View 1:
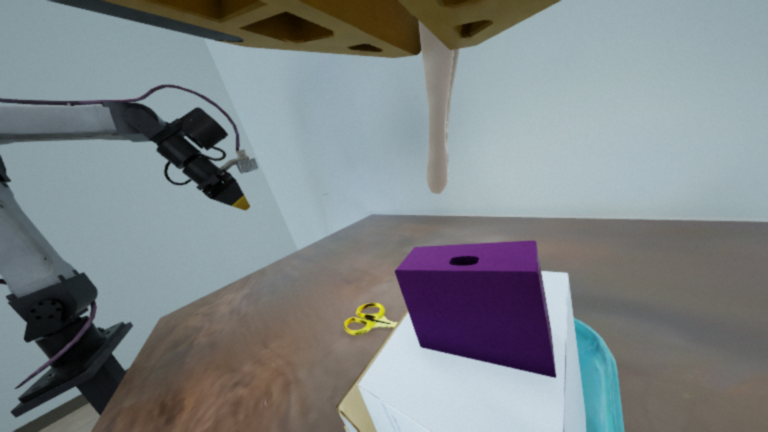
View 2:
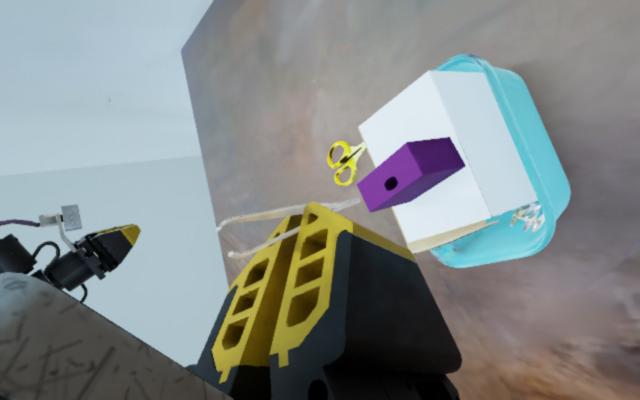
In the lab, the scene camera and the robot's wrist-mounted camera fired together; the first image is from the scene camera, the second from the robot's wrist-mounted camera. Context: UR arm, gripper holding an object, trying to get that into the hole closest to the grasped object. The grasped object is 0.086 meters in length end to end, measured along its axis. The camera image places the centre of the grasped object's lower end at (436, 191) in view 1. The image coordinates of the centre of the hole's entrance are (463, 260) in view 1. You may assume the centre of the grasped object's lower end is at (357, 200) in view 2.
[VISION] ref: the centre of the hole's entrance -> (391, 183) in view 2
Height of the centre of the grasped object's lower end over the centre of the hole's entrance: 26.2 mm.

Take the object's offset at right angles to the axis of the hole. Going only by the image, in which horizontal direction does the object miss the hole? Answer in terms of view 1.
Leftward
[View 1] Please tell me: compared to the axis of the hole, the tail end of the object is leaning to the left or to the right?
Right
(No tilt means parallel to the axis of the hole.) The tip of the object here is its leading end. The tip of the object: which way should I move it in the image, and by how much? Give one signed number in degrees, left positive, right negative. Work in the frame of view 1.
-15°
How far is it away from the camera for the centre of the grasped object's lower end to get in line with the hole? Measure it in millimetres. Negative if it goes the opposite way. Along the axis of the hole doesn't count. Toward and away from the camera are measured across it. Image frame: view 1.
+4.0
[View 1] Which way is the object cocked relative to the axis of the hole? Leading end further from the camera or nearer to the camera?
Further
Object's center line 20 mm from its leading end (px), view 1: (438, 120)
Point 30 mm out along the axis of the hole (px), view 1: (441, 175)
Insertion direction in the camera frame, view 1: [0.31, 0.92, 0.23]
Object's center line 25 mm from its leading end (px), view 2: (331, 208)
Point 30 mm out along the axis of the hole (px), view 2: (349, 192)
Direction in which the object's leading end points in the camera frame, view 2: [0.54, -0.14, 0.83]
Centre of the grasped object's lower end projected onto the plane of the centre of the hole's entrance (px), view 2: (393, 192)
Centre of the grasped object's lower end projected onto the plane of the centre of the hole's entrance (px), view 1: (457, 268)
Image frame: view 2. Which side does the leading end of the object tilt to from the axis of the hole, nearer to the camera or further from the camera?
Further
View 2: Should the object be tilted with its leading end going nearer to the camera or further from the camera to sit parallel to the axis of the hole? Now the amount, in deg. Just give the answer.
20° nearer
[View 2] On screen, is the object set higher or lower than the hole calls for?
lower
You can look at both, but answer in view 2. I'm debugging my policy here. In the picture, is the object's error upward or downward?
Downward
